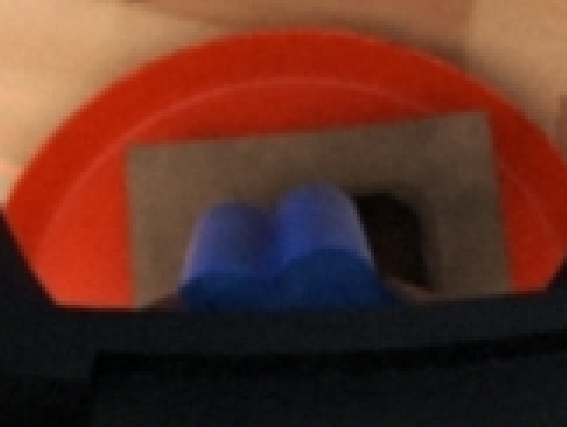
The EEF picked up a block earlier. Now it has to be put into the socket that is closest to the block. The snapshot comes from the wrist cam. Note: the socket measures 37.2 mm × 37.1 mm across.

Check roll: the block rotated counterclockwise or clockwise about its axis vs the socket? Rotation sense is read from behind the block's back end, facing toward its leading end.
Counterclockwise
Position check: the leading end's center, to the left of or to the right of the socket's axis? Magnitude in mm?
Left, 15.0 mm
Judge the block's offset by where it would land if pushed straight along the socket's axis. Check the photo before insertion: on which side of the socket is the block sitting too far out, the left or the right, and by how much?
The left, 15.0 mm
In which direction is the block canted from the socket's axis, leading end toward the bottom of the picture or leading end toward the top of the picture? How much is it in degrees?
Up, 21.8 degrees
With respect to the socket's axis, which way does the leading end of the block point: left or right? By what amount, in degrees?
Left, 6.0 degrees
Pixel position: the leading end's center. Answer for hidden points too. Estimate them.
[284, 267]
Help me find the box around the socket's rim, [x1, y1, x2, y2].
[272, 186, 438, 348]
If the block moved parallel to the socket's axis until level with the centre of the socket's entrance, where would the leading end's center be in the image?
[292, 266]
